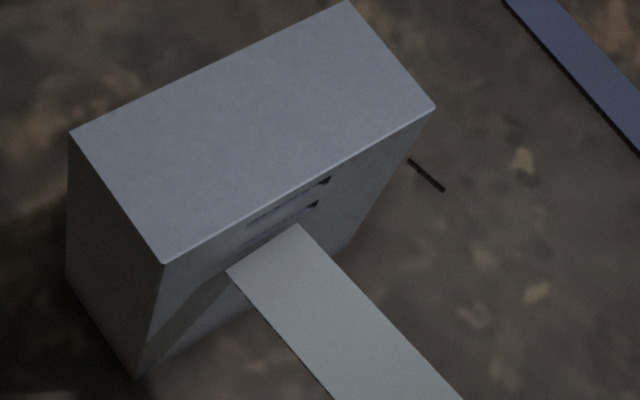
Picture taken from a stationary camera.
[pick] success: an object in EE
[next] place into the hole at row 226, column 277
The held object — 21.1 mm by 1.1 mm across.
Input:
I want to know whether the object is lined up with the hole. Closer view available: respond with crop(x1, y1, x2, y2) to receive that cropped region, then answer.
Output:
crop(120, 110, 410, 400)
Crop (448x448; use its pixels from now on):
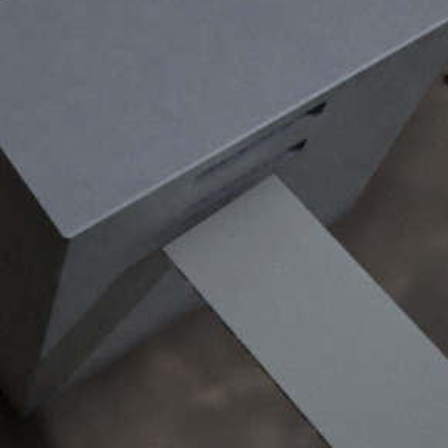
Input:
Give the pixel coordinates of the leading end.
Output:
[218, 212]
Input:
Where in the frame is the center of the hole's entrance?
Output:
[243, 179]
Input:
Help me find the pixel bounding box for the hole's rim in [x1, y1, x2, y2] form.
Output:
[176, 137, 308, 224]
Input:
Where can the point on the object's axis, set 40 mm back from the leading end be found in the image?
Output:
[390, 401]
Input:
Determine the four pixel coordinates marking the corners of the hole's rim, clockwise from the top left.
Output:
[181, 212], [308, 137], [301, 149], [176, 224]
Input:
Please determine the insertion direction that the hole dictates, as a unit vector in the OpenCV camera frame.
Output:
[-0.59, -0.77, 0.24]
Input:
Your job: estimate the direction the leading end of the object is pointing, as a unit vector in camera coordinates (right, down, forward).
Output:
[-0.62, -0.63, 0.47]
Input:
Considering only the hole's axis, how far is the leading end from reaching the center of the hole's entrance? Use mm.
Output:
2.2 mm
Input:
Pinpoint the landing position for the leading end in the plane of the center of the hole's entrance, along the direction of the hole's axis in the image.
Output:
[209, 200]
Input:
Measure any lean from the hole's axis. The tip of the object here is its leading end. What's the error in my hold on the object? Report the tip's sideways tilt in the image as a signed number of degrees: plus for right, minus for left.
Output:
-5.3°
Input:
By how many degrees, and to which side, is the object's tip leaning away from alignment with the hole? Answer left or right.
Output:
5.3 degrees, left
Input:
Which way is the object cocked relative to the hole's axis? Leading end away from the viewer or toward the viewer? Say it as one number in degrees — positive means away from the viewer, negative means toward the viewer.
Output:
14.8
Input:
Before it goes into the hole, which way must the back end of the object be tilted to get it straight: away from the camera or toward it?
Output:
The back end must be tilted 14.8° away from the camera.
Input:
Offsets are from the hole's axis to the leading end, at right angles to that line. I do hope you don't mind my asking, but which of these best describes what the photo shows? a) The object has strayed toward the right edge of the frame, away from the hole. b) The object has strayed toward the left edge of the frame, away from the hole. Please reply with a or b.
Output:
b
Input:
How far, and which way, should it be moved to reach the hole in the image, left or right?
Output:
6.0 mm right
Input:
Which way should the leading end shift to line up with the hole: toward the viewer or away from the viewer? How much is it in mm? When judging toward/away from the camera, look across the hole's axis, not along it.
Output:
Away, 2.2 mm
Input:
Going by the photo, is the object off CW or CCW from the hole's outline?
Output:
It's off 8.5° CCW.
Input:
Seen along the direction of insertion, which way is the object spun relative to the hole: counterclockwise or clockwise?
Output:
It's spun counterclockwise.
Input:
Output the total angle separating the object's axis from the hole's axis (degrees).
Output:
15.7°
